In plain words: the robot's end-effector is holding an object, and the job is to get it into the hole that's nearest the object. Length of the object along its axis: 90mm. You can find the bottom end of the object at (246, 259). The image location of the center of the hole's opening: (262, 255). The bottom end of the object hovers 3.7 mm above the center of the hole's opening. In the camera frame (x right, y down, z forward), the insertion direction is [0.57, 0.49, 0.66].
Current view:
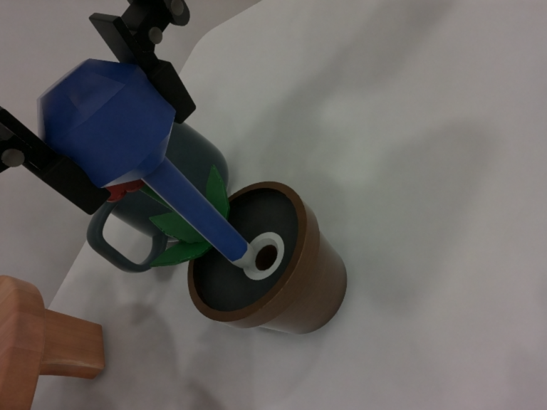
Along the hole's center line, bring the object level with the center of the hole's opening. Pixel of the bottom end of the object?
(251, 262)

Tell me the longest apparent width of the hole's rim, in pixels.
35

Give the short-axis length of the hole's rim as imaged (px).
25

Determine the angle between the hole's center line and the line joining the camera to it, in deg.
45.1

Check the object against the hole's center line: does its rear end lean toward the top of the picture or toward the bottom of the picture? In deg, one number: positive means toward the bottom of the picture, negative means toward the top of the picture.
-9.3

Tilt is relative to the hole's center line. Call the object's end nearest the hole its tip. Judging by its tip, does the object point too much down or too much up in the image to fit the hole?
down

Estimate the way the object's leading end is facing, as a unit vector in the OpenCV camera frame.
[0.48, 0.62, 0.62]

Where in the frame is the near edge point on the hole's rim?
(273, 262)

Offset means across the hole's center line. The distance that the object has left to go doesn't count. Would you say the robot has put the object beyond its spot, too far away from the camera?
Yes

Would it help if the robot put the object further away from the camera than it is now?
No

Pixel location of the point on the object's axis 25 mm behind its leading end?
(211, 224)

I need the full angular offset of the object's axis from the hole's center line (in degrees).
9.4
